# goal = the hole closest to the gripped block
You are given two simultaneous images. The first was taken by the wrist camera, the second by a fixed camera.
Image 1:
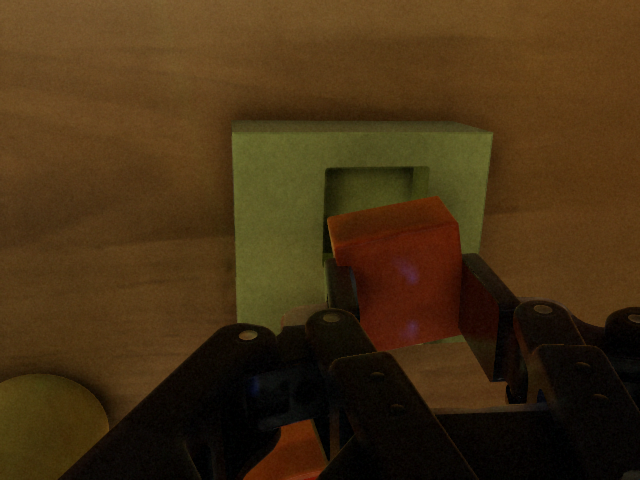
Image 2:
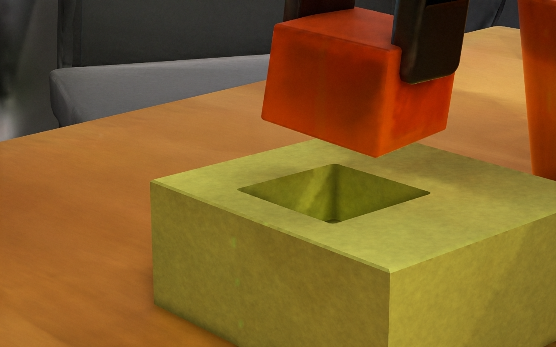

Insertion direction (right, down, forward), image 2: [0.00, 0.95, 0.30]
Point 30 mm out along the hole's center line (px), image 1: (400, 244)
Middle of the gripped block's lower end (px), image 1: (389, 256)
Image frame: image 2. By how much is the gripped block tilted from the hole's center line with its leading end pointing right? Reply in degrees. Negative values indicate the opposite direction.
-6
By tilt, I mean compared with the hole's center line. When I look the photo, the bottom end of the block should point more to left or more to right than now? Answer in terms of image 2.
right
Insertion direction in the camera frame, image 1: [-0.16, -0.31, 0.94]
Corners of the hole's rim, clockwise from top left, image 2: (235, 189), (334, 162), (432, 193), (332, 224)
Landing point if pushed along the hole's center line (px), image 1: (377, 240)
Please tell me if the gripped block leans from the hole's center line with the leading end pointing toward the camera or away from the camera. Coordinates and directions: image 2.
Away
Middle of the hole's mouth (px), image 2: (333, 191)
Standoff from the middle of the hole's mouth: 1.7 cm
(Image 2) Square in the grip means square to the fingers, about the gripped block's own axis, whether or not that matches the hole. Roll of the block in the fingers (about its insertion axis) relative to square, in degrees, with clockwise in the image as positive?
-9°
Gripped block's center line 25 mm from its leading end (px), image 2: (366, 36)
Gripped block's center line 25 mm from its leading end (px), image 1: (403, 287)
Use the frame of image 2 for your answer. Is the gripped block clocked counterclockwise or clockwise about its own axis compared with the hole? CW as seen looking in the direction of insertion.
Counterclockwise
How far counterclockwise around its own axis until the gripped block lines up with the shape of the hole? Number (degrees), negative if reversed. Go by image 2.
-12
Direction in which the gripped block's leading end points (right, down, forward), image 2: [-0.11, 0.93, 0.36]
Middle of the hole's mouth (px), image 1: (375, 218)
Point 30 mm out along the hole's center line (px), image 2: (334, 83)
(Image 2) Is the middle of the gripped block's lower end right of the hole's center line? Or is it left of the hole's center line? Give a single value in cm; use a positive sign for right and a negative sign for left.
0.5
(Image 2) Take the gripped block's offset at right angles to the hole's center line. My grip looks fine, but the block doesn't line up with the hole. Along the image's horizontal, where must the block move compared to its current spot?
To the left of it.
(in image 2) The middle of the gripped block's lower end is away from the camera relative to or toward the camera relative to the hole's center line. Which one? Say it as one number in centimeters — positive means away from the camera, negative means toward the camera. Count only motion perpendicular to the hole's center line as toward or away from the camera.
0.7
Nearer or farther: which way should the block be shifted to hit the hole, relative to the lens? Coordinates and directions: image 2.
Nearer
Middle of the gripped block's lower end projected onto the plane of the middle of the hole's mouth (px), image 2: (353, 183)
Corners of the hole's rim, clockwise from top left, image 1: (324, 167), (429, 166), (421, 265), (322, 269)
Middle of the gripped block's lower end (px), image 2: (354, 125)
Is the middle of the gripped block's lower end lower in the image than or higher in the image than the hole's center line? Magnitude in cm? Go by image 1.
Lower, 0.9 cm
